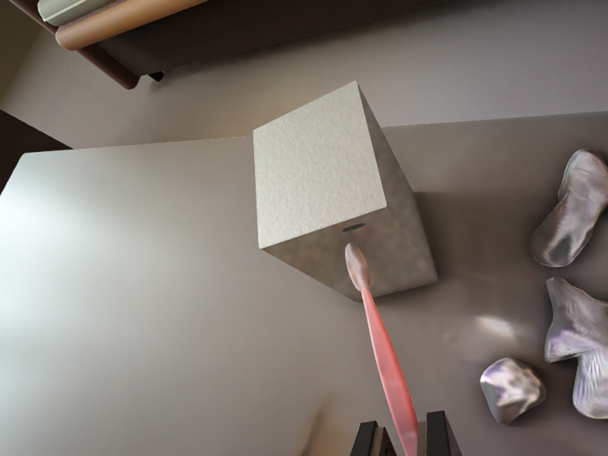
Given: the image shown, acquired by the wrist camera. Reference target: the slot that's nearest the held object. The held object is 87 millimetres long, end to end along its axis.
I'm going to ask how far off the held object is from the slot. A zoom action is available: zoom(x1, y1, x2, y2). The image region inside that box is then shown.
zoom(290, 190, 410, 310)
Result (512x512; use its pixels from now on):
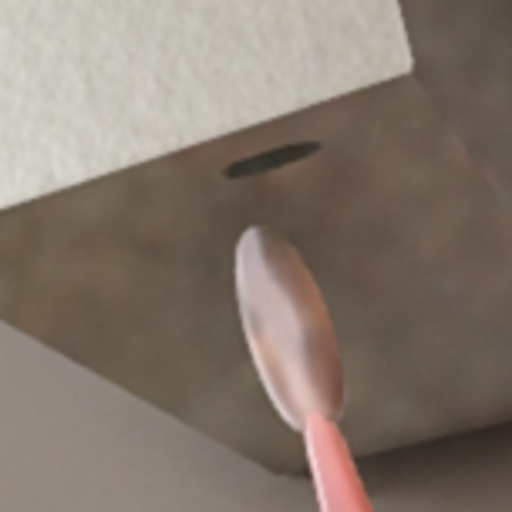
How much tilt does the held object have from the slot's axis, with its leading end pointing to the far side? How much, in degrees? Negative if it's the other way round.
1
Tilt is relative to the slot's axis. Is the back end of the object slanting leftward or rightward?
It slants rightward.
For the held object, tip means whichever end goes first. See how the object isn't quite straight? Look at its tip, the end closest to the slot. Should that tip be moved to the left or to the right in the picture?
Right
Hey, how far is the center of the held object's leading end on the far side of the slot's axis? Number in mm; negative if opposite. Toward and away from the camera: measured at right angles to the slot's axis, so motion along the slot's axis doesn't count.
8.2
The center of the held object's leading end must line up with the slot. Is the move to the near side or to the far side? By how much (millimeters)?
8.2 mm to the near side
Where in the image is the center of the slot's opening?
(271,160)
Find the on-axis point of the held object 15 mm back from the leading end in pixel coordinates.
(313,409)
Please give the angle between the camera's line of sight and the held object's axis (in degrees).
65
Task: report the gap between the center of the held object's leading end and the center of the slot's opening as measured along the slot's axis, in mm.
1.8
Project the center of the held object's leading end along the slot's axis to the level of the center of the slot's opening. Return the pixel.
(251,210)
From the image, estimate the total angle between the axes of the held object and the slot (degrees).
7
